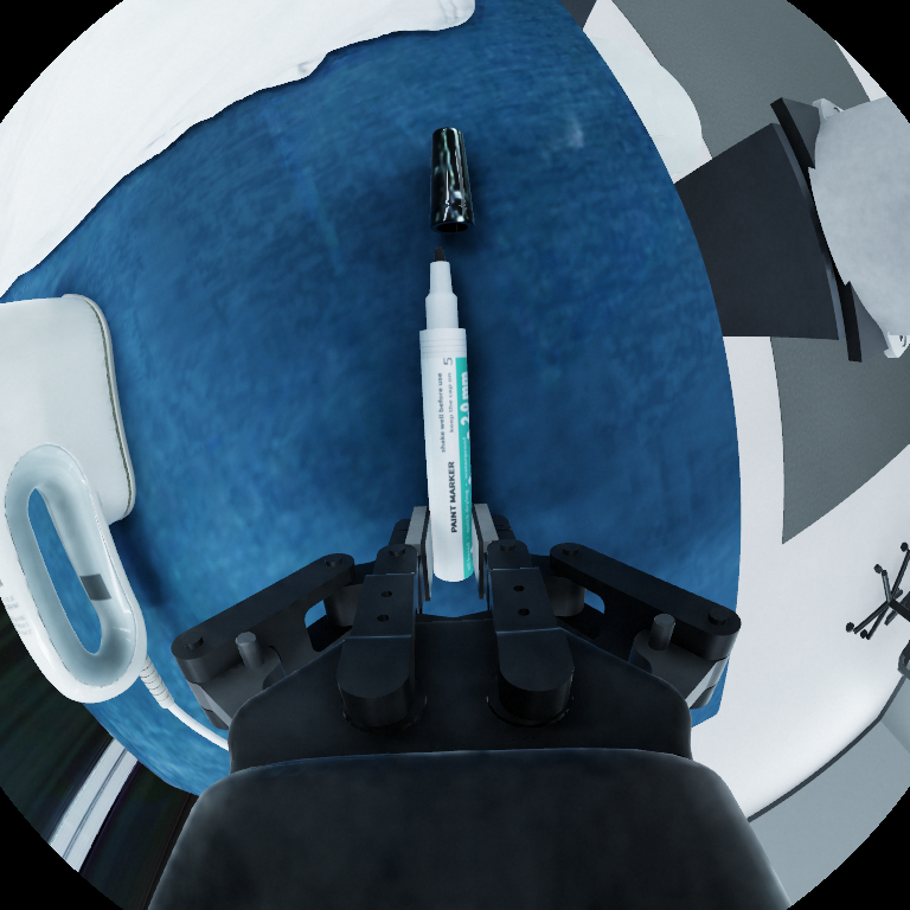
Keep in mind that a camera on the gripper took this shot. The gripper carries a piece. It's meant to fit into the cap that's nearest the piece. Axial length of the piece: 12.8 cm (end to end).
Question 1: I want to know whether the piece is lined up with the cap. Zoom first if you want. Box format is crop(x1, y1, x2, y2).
crop(370, 210, 490, 330)
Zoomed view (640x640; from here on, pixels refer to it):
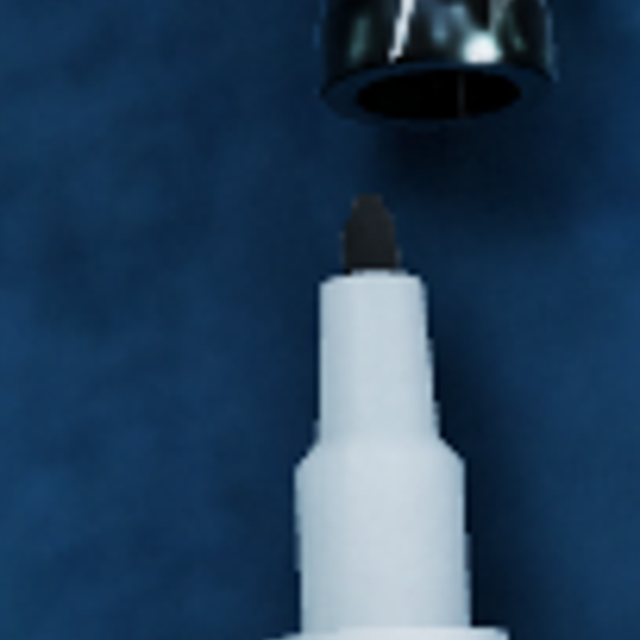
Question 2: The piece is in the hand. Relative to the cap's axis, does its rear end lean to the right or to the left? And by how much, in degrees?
0 deg
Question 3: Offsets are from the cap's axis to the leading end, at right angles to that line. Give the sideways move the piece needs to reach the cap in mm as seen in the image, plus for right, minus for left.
+5.1 mm
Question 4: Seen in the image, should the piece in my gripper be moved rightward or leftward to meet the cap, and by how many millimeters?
Rightward, 5.1 mm
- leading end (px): [368, 196]
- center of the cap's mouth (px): [437, 95]
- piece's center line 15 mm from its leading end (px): [376, 402]
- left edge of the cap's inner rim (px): [353, 100]
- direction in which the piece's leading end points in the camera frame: [-0.04, -0.97, -0.23]
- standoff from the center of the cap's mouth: 8.0 mm
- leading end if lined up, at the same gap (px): [442, 200]
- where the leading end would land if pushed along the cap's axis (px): [363, 91]
